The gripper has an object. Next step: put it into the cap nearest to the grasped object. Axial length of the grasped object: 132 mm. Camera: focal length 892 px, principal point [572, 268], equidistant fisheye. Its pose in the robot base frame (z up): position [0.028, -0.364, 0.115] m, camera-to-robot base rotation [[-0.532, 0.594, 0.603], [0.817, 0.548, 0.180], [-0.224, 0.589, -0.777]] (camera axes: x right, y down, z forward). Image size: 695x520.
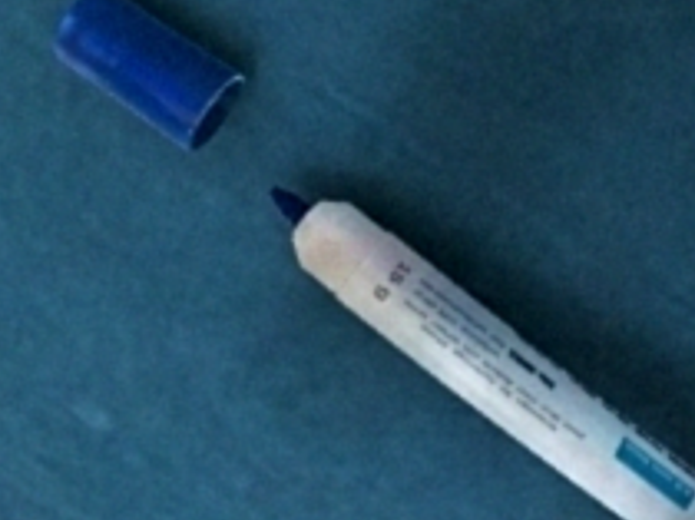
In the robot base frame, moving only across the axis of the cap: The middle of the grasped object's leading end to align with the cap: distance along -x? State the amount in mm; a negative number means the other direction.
9.0
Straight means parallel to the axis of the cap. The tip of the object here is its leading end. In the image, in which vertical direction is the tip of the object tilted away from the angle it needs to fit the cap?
Up
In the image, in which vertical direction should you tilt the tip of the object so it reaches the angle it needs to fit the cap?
Down
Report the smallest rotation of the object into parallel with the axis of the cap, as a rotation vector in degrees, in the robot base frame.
[-7, 0, 0]
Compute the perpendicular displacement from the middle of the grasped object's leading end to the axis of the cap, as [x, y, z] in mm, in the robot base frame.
[-9.0, 0.0, 1.8]
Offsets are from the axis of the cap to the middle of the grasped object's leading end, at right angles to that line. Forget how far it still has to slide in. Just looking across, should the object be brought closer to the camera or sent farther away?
closer
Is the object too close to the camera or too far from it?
Too far
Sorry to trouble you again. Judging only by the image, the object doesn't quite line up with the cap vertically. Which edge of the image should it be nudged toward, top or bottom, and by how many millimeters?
Top, 5.3 mm
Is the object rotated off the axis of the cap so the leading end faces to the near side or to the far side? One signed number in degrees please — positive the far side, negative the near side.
5
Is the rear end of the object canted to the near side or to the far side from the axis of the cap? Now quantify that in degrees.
Near side, 5°
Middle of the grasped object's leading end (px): [272, 190]
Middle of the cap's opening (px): [217, 114]
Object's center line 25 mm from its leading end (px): [385, 282]
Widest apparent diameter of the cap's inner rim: 84 px
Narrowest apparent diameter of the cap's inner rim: 20 px
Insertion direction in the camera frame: [-0.82, -0.55, -0.18]
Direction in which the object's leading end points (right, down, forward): [-0.78, -0.62, -0.08]
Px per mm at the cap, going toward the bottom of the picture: 6.2
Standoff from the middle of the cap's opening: 13.8 mm
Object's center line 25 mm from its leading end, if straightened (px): [393, 271]
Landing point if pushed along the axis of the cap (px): [207, 146]
